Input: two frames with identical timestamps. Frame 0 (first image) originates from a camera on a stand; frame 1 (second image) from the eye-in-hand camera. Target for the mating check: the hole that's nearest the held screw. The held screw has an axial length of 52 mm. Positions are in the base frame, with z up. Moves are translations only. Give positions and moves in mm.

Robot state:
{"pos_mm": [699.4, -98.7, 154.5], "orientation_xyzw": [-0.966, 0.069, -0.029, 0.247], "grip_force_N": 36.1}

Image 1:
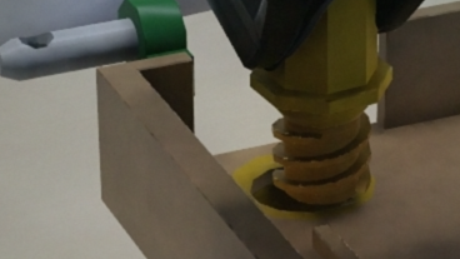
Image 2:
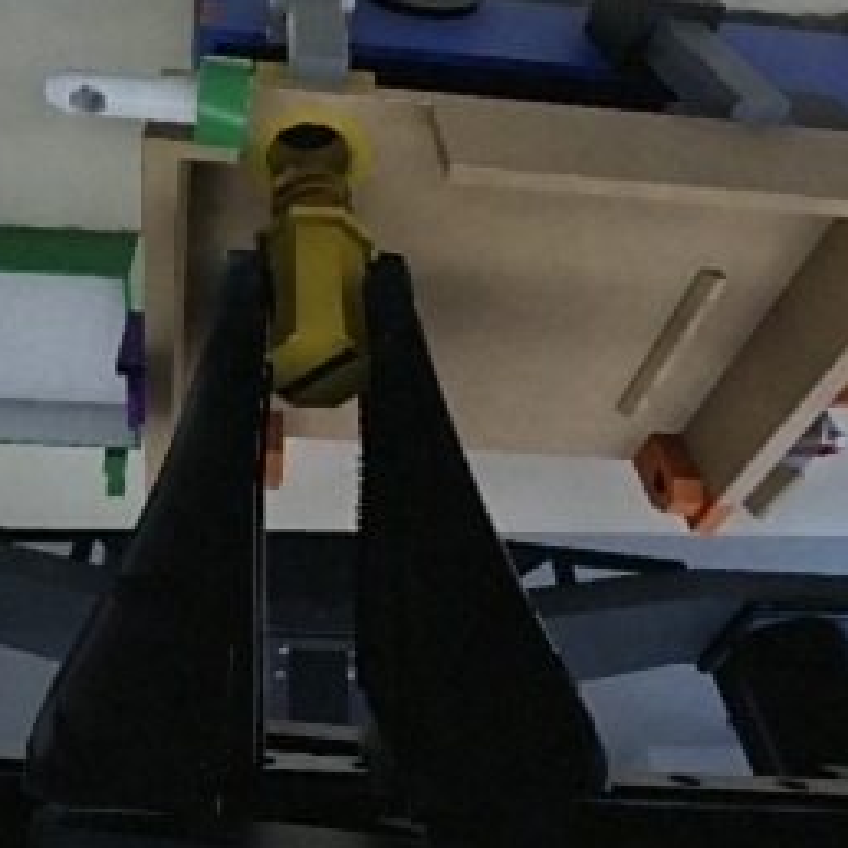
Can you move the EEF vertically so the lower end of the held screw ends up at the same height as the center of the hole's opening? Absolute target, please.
[699.4, -98.7, 152.2]
